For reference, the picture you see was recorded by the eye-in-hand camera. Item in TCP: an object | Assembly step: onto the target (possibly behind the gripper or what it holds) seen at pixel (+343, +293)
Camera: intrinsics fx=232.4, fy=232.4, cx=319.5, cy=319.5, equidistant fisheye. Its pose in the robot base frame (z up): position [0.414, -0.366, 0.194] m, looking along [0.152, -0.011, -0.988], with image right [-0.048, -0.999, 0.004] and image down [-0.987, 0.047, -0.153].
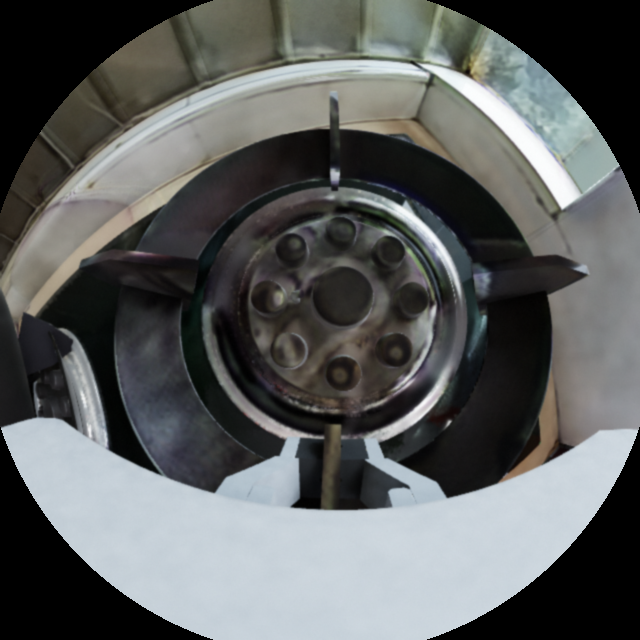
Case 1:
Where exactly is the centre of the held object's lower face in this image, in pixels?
(334, 308)

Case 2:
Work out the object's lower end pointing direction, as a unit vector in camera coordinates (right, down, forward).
[0.05, 0.28, 0.96]

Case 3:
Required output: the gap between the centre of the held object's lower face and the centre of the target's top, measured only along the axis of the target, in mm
14.3

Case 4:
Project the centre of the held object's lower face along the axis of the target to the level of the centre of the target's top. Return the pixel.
(333, 312)

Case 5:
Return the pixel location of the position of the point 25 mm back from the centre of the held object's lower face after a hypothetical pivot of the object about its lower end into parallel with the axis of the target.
(337, 297)

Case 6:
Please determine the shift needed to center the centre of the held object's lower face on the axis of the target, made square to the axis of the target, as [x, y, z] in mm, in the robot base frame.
[12.2, -8.0, 0.0]

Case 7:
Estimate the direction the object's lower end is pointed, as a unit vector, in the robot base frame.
[-0.13, -0.05, -0.99]

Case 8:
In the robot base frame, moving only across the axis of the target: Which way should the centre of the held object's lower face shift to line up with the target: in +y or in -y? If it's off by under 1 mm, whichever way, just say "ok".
-y

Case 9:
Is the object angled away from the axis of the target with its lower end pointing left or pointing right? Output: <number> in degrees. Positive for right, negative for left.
3

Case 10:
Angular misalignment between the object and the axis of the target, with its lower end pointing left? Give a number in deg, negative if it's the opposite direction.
-3

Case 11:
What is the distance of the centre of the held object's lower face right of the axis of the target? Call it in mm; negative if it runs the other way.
-7.4

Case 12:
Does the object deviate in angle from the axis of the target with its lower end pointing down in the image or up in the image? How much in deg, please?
8° down

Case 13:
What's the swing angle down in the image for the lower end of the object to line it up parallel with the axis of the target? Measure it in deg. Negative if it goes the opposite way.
-8

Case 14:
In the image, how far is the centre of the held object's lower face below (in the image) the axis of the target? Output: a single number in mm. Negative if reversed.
12.6

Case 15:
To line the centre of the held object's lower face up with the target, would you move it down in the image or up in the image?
up

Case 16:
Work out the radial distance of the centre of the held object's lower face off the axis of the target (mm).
14.6
